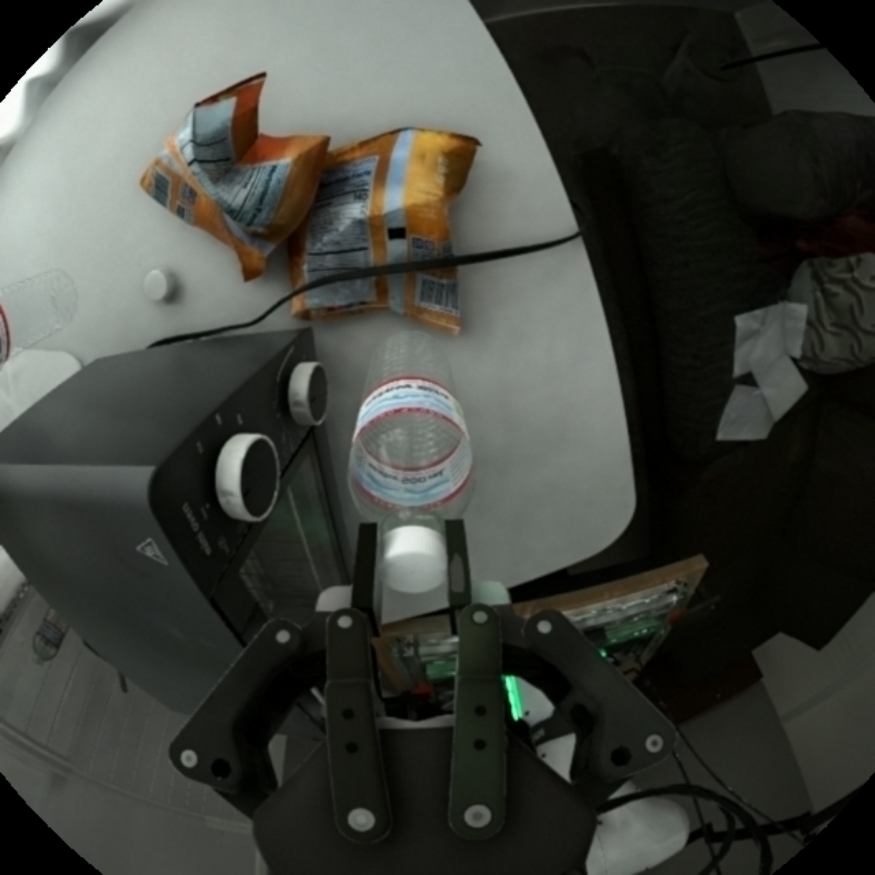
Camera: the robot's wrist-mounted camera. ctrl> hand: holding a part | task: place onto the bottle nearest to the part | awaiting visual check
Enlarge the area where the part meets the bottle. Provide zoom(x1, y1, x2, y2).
zoom(350, 480, 490, 620)
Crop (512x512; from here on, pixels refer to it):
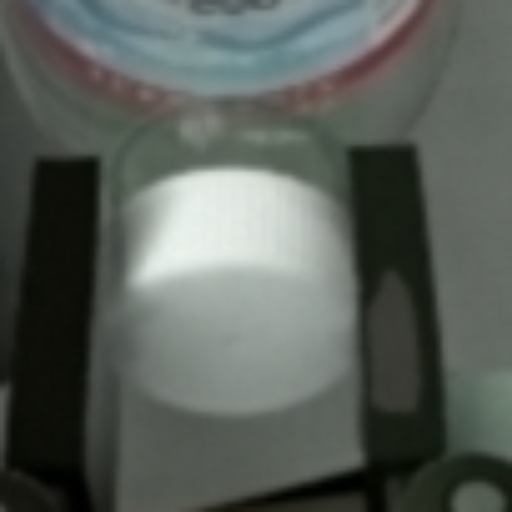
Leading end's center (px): (231, 259)
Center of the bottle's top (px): (229, 192)
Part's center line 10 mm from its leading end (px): (232, 335)
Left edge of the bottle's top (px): (104, 193)
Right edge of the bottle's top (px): (355, 189)
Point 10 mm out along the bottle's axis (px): (230, 259)
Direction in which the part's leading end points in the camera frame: [-0.05, -0.54, 0.84]
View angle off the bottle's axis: 47 degrees
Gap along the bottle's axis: 12.9 mm
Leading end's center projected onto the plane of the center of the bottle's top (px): (230, 171)
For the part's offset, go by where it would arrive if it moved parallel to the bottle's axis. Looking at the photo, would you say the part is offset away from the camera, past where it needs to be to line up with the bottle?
No
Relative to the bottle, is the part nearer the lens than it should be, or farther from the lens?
Nearer
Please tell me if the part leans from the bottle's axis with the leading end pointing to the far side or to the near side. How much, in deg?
0 degrees
